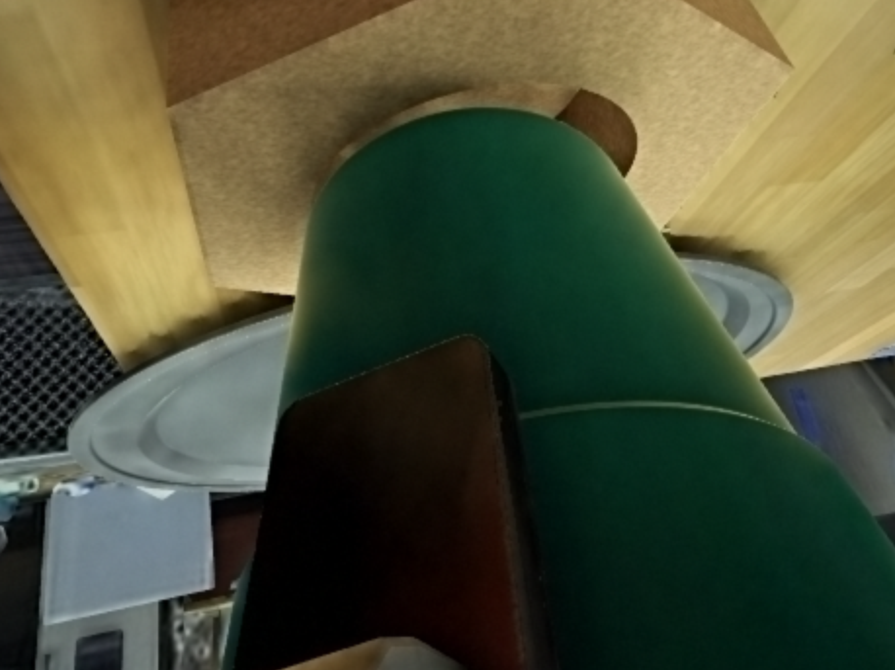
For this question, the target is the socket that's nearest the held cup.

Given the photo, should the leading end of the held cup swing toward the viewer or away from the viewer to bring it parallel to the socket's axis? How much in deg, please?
19° toward
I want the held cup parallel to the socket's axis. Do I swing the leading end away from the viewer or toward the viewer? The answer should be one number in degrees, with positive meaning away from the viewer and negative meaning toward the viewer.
-19
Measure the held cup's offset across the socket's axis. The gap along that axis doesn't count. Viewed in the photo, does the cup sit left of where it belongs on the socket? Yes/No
Yes
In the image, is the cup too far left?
Yes
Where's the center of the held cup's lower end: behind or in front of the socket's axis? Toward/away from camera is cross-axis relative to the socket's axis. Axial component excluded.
In front
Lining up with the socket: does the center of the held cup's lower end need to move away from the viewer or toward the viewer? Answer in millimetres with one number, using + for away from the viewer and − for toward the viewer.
5.1
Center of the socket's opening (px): (476, 189)
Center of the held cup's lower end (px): (465, 230)
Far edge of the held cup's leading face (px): (491, 324)
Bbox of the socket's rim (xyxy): [311, 83, 636, 265]
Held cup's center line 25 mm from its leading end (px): (492, 343)
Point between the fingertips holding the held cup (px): (416, 417)
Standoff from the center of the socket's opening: 10.5 mm
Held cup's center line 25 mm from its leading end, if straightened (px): (499, 365)
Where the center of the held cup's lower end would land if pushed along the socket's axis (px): (453, 182)
